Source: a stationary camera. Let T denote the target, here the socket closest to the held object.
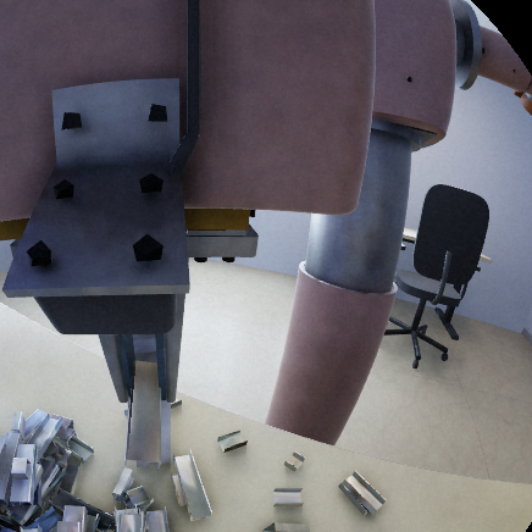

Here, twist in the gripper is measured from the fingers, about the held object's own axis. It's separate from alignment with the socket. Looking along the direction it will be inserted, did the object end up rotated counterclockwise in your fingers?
No
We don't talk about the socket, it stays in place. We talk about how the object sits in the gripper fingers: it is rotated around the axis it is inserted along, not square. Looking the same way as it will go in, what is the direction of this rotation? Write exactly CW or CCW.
CW
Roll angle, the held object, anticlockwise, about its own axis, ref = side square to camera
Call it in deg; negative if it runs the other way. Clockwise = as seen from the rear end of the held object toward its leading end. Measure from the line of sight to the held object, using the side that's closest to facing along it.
-5
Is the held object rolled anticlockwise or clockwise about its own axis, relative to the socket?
Clockwise
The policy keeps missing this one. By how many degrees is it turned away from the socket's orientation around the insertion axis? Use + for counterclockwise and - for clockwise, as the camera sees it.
-10°
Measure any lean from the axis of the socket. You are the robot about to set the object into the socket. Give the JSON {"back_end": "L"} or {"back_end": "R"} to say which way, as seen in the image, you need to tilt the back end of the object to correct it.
{"back_end": "R"}
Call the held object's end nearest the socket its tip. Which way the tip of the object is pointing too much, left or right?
It points too much to the right.
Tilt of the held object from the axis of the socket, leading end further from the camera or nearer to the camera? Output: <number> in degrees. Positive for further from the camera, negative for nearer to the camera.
-9
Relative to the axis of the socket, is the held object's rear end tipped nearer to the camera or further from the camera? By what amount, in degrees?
Further, 9°
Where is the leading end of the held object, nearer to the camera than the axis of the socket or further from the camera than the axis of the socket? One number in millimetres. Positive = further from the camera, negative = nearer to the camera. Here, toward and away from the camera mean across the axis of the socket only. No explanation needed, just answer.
+0.4
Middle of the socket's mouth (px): [147, 345]
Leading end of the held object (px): [147, 366]
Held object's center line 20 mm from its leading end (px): [145, 401]
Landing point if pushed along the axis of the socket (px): [142, 347]
